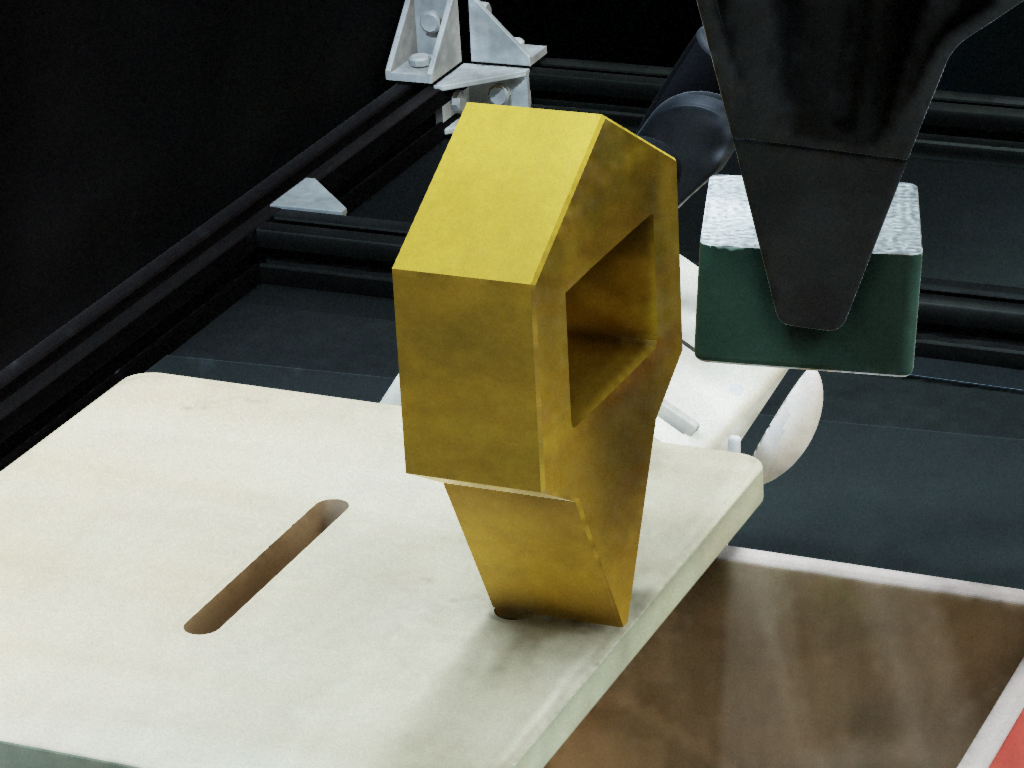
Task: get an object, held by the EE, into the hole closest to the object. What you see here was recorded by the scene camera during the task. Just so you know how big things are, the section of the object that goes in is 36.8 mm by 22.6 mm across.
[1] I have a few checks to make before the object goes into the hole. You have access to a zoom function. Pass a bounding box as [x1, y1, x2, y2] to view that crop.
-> [414, 0, 1024, 610]
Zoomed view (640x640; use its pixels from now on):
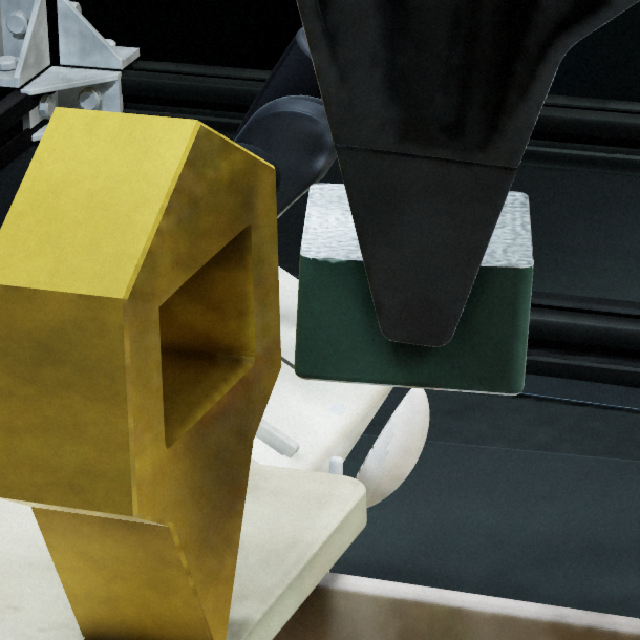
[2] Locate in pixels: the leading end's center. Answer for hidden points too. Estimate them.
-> [300, 279]
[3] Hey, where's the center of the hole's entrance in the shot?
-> [209, 335]
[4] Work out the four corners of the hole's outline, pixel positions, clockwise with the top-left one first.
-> [158, 305], [251, 222], [255, 363], [165, 453]
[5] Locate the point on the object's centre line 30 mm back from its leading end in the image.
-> [482, 290]
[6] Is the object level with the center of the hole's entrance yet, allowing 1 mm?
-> No
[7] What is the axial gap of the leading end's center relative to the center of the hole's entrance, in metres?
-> 0.016 m
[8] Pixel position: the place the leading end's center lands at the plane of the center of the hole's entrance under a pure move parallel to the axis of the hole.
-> [211, 270]
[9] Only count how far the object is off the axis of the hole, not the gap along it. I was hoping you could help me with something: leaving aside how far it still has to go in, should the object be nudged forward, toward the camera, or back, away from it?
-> back
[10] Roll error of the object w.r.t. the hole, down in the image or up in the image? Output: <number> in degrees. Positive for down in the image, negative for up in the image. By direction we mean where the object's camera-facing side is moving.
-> -2
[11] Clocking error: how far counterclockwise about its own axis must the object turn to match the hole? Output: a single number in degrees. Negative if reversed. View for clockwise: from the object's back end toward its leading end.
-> 2
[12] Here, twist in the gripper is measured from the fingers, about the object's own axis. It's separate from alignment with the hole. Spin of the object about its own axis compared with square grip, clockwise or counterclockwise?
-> Counterclockwise
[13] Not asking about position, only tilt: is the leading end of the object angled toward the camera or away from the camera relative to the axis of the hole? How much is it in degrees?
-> Toward, 19°
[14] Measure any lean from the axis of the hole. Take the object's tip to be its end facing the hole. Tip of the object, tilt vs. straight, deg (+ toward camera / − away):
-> 19°
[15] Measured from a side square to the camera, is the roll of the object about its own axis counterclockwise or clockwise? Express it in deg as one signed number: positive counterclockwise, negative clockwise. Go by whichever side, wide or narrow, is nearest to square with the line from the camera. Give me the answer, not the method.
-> 20
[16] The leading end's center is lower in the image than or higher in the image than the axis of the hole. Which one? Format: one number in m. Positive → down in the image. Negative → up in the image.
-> -0.011
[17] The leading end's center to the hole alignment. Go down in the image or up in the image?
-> Down
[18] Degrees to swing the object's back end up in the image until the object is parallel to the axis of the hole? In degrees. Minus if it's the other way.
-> -3
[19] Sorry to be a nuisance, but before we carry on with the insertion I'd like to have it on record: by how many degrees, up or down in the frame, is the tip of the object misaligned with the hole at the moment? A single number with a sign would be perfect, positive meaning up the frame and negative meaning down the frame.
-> -3°
